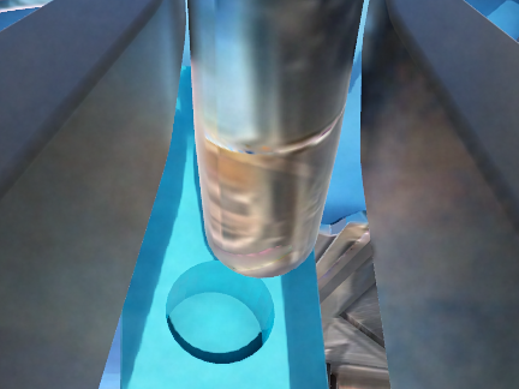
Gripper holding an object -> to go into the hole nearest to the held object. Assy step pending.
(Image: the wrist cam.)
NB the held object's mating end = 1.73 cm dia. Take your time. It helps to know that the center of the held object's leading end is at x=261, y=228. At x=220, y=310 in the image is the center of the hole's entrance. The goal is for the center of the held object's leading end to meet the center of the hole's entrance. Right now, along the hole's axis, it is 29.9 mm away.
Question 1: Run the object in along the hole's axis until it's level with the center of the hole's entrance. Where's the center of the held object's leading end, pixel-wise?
x=239, y=298
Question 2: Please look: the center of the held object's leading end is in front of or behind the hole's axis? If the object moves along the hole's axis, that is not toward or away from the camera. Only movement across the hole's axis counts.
Behind
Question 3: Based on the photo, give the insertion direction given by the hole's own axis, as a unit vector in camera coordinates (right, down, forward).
[-0.10, 0.46, 0.89]
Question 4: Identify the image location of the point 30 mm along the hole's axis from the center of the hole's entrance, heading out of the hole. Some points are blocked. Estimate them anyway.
x=238, y=242
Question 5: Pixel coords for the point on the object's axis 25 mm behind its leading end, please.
x=265, y=151
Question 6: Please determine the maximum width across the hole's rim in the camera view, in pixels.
110
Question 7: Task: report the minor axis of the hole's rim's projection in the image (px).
102
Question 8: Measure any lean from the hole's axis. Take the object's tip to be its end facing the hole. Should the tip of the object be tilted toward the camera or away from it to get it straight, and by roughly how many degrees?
Toward the camera, 4.2°
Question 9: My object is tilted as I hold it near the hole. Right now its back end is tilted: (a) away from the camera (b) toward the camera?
b
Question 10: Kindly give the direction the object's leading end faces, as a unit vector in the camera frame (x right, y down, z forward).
[0.01, 0.42, 0.91]
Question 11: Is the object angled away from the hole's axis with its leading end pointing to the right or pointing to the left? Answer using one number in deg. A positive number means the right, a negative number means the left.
5.5
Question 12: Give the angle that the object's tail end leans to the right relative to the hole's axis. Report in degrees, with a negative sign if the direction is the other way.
-5.5
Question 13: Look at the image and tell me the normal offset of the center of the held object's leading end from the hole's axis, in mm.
4.2
